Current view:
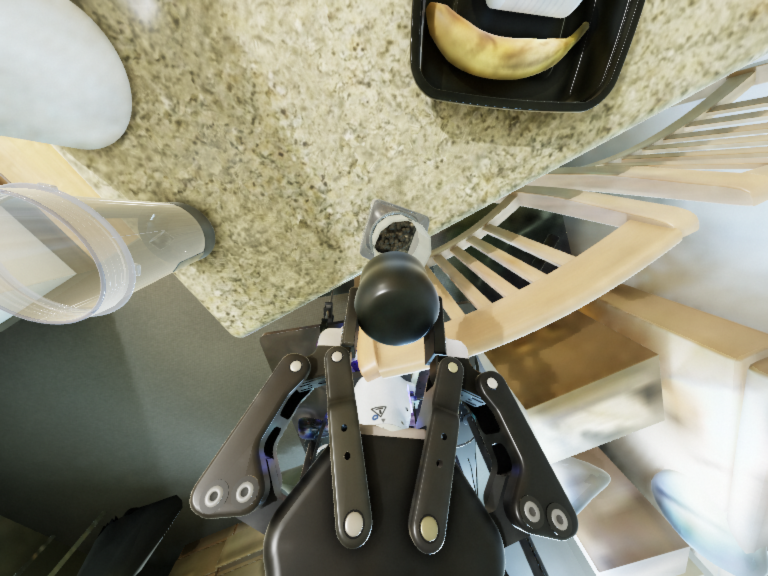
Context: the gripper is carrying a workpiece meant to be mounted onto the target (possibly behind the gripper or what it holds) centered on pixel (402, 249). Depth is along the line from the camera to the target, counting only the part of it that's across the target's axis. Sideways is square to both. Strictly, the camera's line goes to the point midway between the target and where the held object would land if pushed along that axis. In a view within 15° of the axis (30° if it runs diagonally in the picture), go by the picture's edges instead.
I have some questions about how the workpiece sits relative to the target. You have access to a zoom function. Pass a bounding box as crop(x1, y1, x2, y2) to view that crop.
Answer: crop(310, 210, 480, 380)
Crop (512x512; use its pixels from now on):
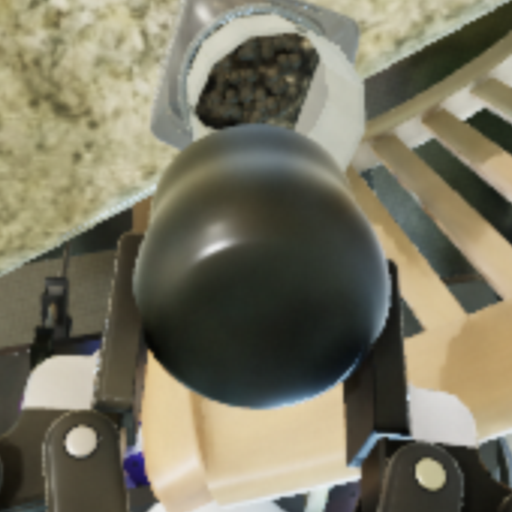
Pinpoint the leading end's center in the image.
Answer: [252, 219]
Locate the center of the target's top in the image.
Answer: [278, 118]
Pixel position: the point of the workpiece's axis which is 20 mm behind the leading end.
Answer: [257, 268]
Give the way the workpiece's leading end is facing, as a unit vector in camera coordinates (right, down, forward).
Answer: [-0.02, -0.51, 0.86]
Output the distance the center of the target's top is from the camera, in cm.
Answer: 16.1 cm
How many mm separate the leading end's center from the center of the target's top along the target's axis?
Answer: Unclear when looking along the axis: about 0 to 10 mm. A side view would help.
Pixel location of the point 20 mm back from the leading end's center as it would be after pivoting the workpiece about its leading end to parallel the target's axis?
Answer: [262, 253]
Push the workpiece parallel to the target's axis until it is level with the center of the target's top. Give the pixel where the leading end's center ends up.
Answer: [249, 209]
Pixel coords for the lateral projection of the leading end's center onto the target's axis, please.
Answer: [282, 125]
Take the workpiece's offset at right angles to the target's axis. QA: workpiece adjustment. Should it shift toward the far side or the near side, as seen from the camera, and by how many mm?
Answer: Near side, 17 mm
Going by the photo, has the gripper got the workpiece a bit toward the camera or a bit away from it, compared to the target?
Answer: A bit away from the camera, 17 mm.
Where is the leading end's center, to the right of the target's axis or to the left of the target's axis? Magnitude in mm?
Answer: 14 mm left
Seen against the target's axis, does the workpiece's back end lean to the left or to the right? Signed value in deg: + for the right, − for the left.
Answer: -6
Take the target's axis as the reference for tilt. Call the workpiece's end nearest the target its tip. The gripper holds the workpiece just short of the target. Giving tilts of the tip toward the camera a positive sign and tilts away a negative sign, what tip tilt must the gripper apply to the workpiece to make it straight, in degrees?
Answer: -8°
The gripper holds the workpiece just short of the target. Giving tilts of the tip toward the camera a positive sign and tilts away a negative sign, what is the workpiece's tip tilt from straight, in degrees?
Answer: +8°
